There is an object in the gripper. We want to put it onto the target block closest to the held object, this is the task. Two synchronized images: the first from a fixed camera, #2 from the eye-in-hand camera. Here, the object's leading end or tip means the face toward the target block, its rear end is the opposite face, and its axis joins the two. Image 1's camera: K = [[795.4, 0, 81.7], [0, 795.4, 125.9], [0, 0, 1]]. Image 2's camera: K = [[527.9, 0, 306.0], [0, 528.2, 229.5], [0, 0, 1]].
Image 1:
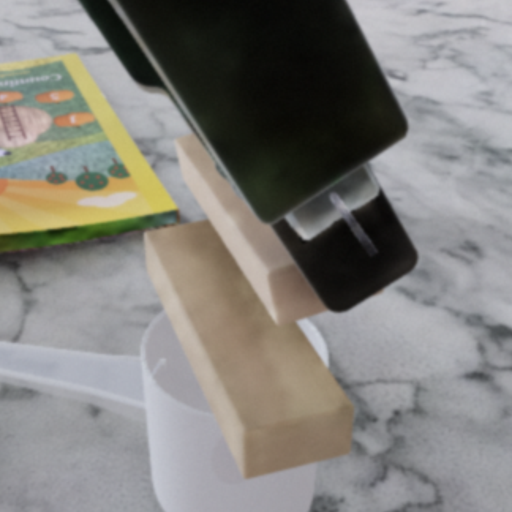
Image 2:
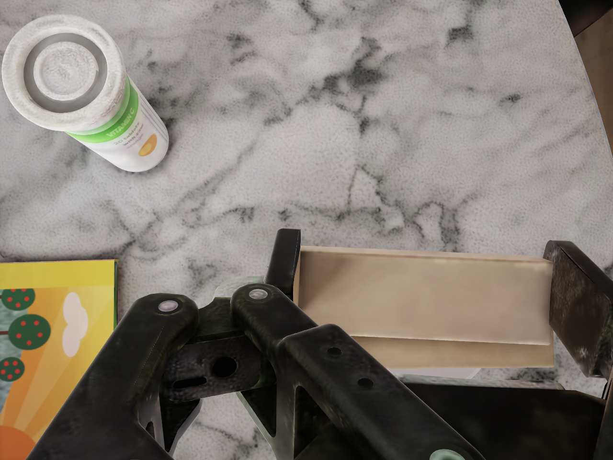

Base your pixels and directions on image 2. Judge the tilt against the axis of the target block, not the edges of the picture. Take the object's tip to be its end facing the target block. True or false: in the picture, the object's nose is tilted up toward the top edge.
True

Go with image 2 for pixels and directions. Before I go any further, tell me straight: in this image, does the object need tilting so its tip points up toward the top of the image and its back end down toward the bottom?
No

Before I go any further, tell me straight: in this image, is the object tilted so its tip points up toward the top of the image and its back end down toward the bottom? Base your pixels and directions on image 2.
Yes

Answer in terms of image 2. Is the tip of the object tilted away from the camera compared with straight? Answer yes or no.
yes

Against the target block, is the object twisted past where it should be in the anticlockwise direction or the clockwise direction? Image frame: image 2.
clockwise

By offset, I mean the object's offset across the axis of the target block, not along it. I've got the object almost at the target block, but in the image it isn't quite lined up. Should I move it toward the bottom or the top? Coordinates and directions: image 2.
bottom

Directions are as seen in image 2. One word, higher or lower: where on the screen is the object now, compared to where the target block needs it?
higher

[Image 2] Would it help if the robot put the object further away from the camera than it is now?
Yes

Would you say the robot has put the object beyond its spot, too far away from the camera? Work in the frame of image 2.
No
